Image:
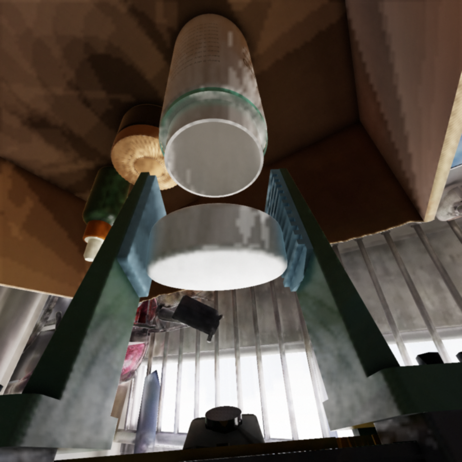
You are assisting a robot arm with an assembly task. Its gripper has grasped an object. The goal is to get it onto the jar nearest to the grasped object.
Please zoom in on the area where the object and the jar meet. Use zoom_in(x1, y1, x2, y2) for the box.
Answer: zoom_in(60, 40, 340, 320)
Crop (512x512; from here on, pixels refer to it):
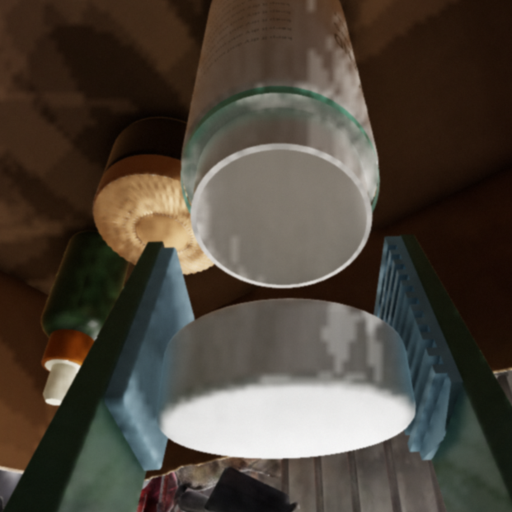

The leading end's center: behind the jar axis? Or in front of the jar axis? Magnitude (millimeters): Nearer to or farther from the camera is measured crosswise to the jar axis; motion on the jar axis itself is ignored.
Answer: 9 mm behind

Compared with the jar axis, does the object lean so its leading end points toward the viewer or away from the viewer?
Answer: Toward

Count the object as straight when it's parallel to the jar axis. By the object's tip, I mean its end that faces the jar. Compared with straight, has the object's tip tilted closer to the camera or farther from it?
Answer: Closer to the camera.
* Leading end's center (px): (287, 361)
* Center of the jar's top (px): (283, 229)
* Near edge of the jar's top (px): (280, 142)
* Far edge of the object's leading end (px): (288, 401)
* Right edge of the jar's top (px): (371, 228)
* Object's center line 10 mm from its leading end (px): (288, 405)
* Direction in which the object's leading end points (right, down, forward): [-0.05, -0.89, 0.46]
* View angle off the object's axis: 64.2°
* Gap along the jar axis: 32 mm
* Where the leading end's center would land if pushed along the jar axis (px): (284, 256)
